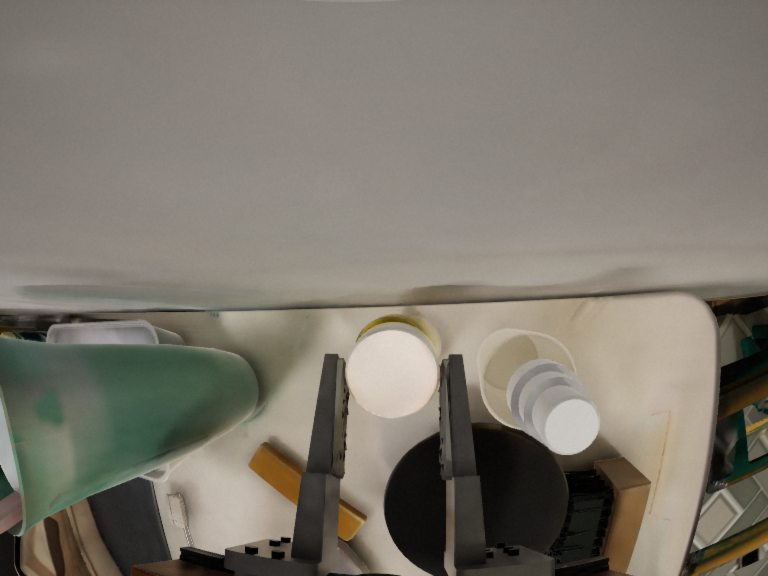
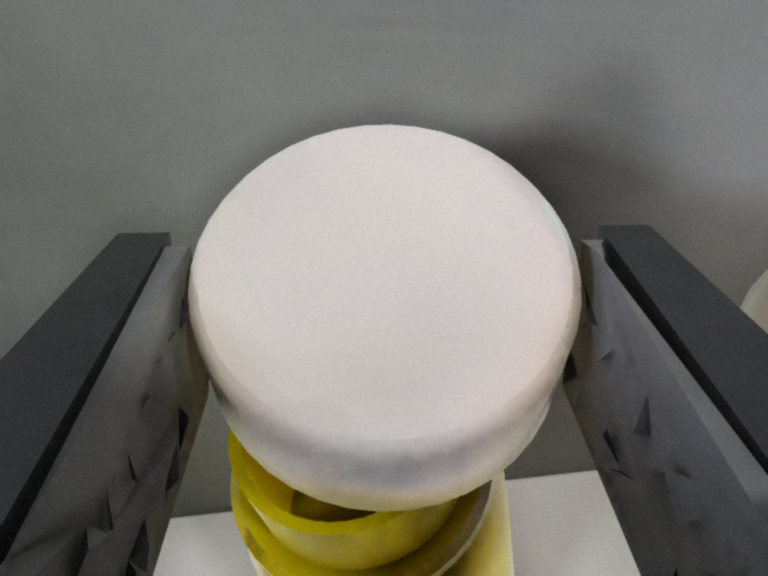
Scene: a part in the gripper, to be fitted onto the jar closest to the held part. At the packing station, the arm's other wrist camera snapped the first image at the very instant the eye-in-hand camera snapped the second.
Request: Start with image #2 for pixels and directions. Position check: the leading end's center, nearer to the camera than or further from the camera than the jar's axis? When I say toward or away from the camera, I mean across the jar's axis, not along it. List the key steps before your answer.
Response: Image #2: leading end at (384, 346), jar at (341, 420)
Image #1: leading end at (394, 365), jar at (384, 356)
Let g be the gap along the axis, d the offset away from image #2's camera, and s the offset to the right in image #2
s ≈ 6.6 mm
In image #2 it looks 4.6 mm out along the axis: 0.51 g + 0.86 d - 0.06 s = 4.6
In image #1 it looks 4.3 mm across the axis (down is positive): -1.0 d + 0.09 s = 4.3
Solving: g = 16.0 mm, d = -3.7 mm
Answer: Nearer
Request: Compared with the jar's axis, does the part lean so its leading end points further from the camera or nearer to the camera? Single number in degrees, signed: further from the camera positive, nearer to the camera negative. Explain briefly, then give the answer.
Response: Leading end at (384, 346)
10 mm back along its center line: (384, 289)
If it were straight, that would be at (366, 279)
The difference has a component of 14.1 px nearer to the camera
At about 9.45 px/mm, that's 14.1 / 9.45 = 1.5 mm
Its tail end leans asin(1.5 / 10) = 9° that way, so its leading end points further from the camera
Answer: 9
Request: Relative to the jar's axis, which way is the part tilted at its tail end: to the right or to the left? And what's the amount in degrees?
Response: Right, 7 degrees
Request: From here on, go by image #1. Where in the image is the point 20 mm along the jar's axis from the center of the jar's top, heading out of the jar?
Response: (371, 361)
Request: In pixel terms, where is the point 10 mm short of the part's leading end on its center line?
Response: (392, 372)
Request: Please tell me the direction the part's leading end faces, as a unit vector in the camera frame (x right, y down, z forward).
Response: [0.07, -0.02, 1.00]
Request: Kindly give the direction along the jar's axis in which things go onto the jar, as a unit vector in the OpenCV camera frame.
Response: [0.23, 0.09, 0.97]
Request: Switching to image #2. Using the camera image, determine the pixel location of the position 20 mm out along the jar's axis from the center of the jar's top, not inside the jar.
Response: (297, 315)
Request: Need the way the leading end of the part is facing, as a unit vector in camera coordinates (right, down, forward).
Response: [0.00, 0.53, 0.85]
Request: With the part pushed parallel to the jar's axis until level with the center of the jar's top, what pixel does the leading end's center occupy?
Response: (408, 428)
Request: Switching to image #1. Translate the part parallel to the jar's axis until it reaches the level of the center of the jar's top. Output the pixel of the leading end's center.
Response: (402, 360)
